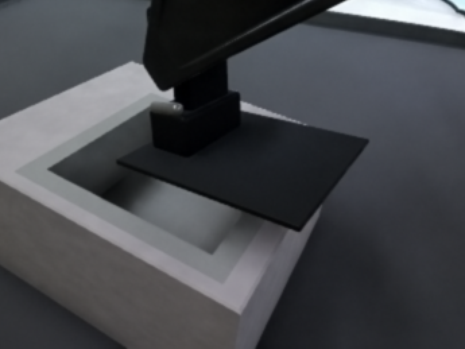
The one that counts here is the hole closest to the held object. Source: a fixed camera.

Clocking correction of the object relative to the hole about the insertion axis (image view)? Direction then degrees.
CCW 6 deg

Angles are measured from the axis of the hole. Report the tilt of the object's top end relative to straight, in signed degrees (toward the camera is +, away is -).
-10°

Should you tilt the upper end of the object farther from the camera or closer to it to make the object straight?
closer

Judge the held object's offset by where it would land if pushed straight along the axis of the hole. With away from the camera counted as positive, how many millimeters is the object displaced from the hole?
-15.4 mm

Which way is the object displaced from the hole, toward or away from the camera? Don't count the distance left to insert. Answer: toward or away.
toward

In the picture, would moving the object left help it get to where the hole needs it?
Yes

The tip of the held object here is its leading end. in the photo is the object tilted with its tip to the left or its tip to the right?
right

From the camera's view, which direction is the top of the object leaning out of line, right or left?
Left
